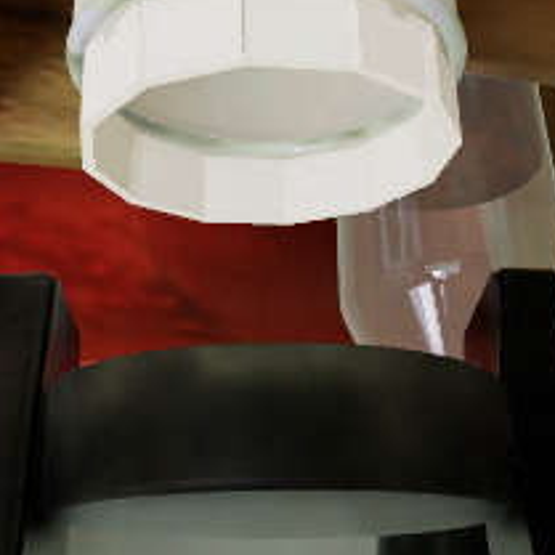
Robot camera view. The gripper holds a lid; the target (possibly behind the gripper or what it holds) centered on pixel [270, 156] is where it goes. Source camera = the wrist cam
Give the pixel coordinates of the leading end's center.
(278, 396)

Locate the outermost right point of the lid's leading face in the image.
(502, 392)

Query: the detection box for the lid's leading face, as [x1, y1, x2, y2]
[47, 337, 506, 436]

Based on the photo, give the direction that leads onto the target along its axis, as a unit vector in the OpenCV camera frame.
[-0.04, -0.91, 0.41]

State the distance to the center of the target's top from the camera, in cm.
11.8 cm

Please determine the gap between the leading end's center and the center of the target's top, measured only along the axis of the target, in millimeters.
27.0 mm

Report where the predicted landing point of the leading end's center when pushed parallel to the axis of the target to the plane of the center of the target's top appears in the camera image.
(271, 178)

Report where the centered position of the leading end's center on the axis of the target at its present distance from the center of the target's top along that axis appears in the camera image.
(277, 384)

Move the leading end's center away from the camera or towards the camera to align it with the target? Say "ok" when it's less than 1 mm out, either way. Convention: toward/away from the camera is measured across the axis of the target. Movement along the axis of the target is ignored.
towards

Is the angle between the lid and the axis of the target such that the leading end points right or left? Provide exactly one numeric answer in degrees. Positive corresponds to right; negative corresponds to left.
+1
